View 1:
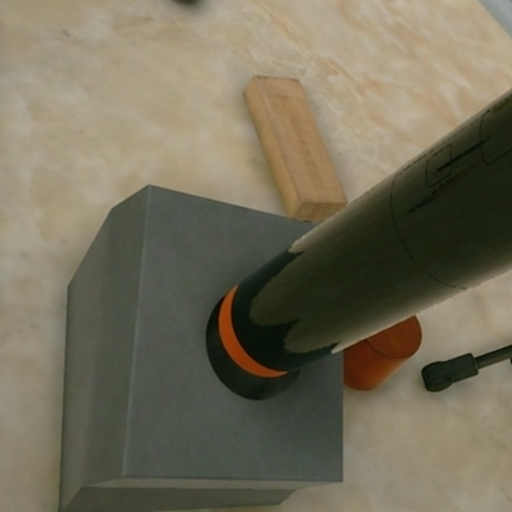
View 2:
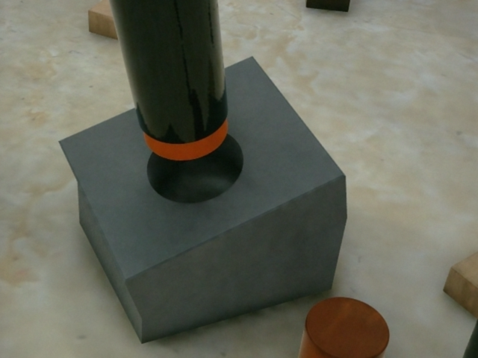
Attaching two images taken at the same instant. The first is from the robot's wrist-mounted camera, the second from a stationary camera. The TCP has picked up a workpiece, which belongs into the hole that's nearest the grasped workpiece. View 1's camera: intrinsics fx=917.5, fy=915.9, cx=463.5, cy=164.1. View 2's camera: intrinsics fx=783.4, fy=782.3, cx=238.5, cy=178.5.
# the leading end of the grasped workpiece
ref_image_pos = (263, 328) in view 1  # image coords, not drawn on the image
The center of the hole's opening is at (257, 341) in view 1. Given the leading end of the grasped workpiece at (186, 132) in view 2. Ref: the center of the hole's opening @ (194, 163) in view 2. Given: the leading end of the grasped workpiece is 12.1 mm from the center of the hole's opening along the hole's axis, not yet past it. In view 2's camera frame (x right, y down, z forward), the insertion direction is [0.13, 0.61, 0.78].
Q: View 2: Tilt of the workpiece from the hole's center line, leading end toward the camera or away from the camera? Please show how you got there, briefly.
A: Leading end at (186, 132)
50 mm back along its center line: (167, 21)
If it were straight, that would be at (158, 30)
The difference has a component of 7.0 px away from the camera
At about 1.99 px/mm, that's 7.0 / 1.99 = 3.5 mm
Its rear end leans asin(3.5 / 50) = 4° that way, so its leading end points toward the camera
So: toward

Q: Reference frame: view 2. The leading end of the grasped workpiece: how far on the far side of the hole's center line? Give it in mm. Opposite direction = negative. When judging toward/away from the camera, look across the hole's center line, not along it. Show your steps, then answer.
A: View 2: leading end at (186, 132), hole at (194, 163)
View 1: leading end at (263, 328), hole at (257, 341)
Let g be the gap along the axis, d the offset away from view 2's camera, and s the offset to the right in view 2
s ≈ 0.0 mm
In view 2 it looks 12.2 mm out along the axis: 0.65 g + 0.76 d = 12.2
In view 1 it looks 2.9 mm out along the axis: 0.56 g - 0.67 d + 0.49 s = 2.9
Solving: g = 12.1 mm, d = 5.7 mm
So: +5.7

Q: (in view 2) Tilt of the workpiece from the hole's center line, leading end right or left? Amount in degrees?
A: 4° left
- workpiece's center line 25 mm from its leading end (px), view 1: (305, 303)
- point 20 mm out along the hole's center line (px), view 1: (292, 329)
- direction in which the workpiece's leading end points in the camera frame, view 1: [-0.64, 0.41, 0.65]
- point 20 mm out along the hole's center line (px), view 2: (185, 129)
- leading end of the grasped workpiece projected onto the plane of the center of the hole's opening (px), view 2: (191, 152)
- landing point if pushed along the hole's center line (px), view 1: (242, 335)
